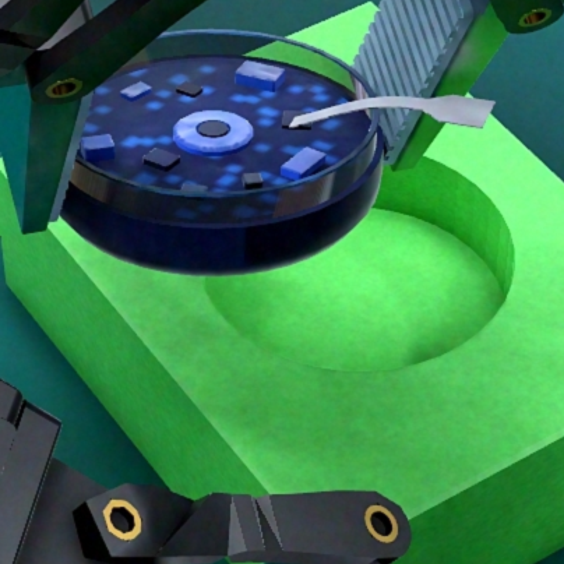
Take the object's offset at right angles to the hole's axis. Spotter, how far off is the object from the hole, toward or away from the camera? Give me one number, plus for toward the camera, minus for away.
+17.0 mm
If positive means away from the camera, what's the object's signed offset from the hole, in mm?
-17.0 mm
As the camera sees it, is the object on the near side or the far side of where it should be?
the near side
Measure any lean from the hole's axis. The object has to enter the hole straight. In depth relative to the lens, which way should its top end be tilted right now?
Toward the lens
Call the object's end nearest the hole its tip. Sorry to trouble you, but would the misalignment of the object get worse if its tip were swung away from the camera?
No
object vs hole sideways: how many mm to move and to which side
29.2 mm, right
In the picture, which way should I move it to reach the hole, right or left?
right
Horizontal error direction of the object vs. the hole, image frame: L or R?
L
